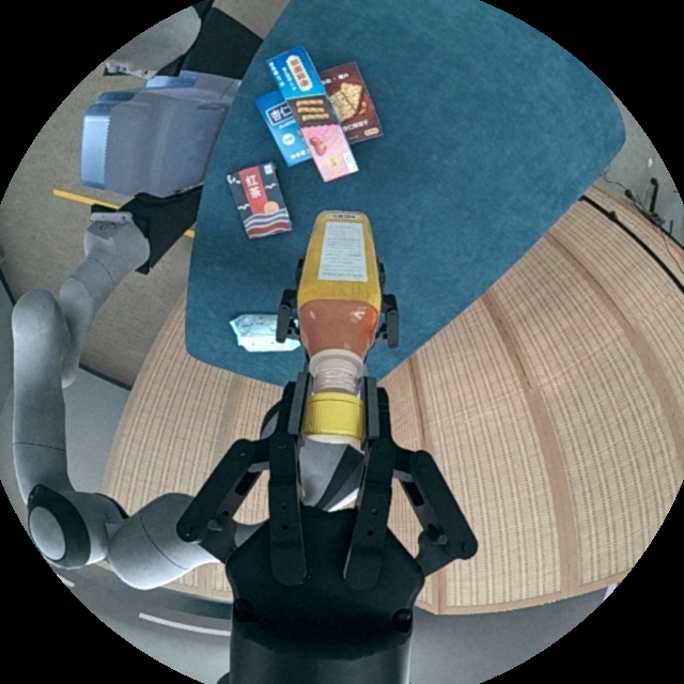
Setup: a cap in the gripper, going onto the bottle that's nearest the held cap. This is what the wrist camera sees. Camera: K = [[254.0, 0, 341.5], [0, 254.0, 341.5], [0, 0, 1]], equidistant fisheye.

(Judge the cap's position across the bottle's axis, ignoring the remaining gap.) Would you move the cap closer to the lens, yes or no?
No

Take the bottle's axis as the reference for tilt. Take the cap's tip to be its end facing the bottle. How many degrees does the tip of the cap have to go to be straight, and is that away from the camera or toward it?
8°, away from the camera

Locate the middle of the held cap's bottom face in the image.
[335, 401]

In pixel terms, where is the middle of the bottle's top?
[335, 398]

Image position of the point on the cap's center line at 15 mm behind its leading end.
[333, 427]

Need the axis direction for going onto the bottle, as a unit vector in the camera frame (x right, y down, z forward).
[0.02, -0.77, 0.64]

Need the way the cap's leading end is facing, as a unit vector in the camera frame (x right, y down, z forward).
[0.05, -0.85, 0.53]

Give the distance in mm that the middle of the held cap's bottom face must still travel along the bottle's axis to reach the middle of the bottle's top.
3.4 mm

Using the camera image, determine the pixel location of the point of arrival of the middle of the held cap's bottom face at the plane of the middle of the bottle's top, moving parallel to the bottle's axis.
[335, 396]

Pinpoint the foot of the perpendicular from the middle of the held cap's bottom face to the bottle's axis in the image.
[335, 403]
